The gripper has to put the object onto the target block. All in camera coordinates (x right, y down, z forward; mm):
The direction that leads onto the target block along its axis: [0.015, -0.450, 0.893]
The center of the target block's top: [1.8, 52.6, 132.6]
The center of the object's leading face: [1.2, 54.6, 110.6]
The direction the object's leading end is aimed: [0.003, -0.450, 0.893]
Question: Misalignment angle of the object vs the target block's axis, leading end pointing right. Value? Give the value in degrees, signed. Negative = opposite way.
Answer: -0.7
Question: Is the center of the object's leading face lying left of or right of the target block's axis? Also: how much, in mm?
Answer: 0 mm
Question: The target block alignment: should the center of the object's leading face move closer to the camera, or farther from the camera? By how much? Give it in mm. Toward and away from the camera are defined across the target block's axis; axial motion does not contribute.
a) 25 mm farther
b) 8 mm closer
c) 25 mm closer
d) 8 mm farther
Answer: d
